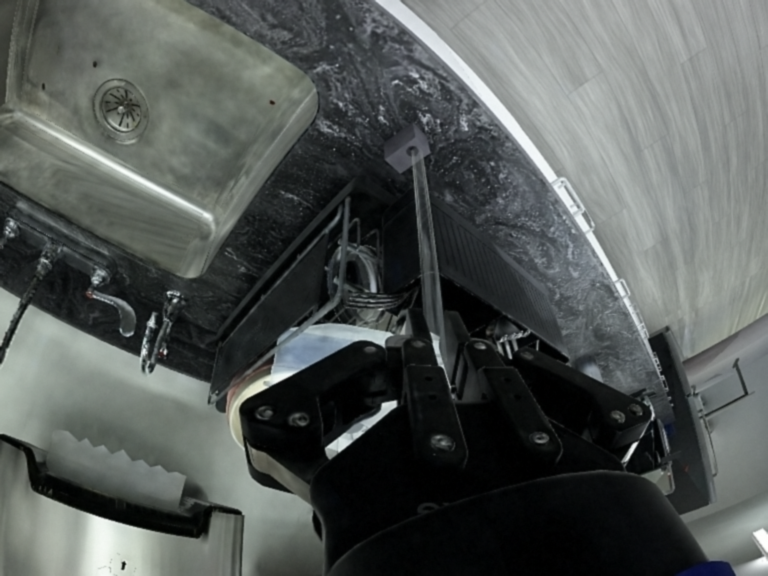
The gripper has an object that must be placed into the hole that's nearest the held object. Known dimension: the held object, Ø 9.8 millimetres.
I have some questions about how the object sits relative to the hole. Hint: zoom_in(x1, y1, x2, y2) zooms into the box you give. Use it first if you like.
zoom_in(380, 100, 480, 200)
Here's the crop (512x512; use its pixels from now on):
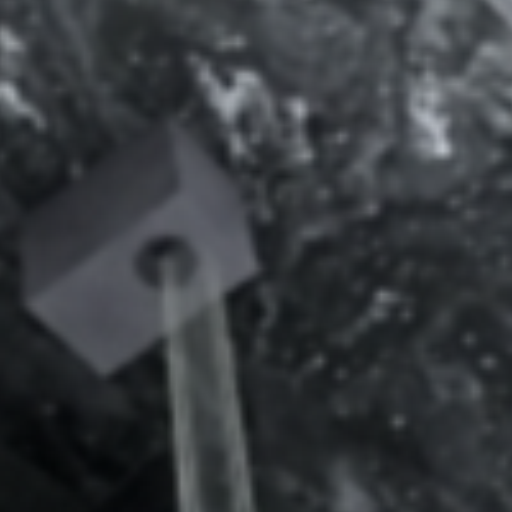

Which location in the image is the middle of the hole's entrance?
(165, 263)

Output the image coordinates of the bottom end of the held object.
(188, 266)

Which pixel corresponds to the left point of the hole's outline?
(134, 267)

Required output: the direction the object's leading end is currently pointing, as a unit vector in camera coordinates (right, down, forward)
[0.03, -0.75, 0.66]

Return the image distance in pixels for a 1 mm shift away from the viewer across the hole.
4.8

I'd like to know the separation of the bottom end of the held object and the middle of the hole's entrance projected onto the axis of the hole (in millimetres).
2.5 mm

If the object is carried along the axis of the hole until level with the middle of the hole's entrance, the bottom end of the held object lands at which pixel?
(187, 259)

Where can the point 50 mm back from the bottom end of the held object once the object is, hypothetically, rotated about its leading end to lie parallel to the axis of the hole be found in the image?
(215, 429)

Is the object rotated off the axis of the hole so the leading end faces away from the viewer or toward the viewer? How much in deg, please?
Away, 5 degrees

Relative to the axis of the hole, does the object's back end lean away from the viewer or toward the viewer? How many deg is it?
Toward, 5 degrees

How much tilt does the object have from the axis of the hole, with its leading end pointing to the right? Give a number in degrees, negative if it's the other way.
1
